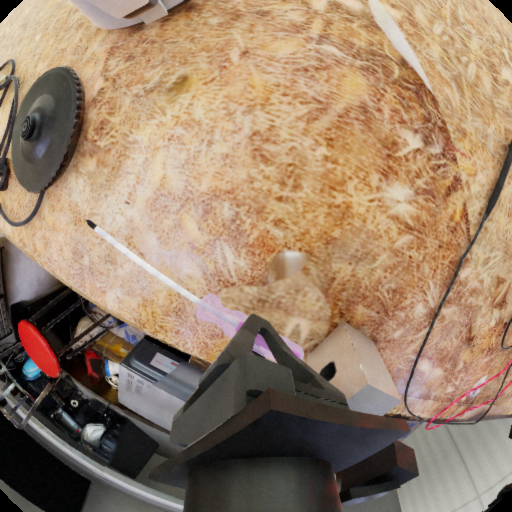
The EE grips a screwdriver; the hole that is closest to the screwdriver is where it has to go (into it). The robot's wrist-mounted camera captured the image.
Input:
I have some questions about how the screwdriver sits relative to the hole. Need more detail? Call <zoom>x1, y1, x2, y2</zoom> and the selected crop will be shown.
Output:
<zoom>250, 300, 400, 450</zoom>
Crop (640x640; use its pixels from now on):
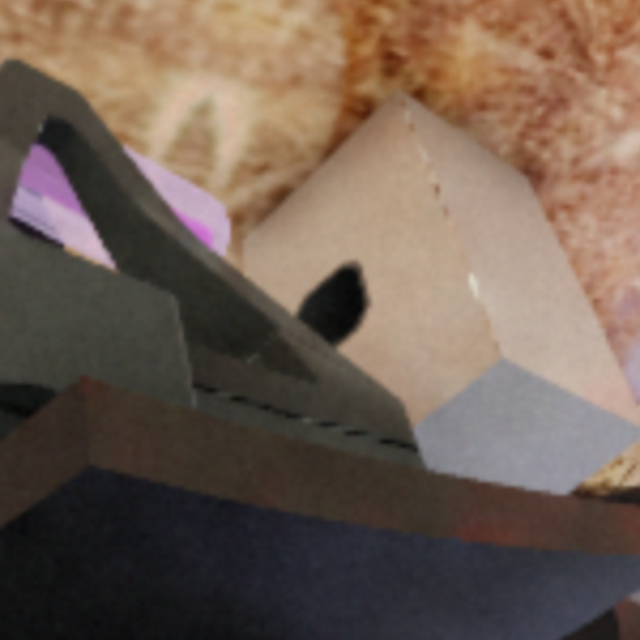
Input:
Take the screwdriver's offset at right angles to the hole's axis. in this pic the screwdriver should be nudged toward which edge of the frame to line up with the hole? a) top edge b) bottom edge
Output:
a
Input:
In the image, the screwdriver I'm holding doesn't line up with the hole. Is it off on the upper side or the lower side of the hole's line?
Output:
lower
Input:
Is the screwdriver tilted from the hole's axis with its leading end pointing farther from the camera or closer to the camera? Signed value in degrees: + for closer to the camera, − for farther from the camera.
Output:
-1
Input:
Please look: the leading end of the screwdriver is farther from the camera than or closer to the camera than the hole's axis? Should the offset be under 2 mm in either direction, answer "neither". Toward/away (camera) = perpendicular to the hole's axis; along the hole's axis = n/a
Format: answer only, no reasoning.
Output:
Closer
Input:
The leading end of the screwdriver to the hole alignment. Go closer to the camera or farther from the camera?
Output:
Farther
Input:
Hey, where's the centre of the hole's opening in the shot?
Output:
(330, 312)
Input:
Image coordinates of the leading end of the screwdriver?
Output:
(207, 254)
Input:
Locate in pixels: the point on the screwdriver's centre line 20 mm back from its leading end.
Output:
(111, 204)
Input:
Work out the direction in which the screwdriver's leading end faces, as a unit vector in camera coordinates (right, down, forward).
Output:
[0.83, 0.55, 0.11]
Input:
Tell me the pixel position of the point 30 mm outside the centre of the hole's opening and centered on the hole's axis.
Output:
(212, 247)
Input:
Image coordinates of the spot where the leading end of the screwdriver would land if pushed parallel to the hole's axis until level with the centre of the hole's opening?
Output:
(360, 337)
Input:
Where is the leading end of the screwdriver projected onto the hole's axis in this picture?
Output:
(184, 231)
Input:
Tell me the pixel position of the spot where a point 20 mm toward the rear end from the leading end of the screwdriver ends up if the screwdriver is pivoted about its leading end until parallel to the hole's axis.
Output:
(112, 200)
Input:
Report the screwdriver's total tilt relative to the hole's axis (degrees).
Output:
2
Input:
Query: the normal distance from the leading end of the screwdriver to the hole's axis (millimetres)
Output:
13.1
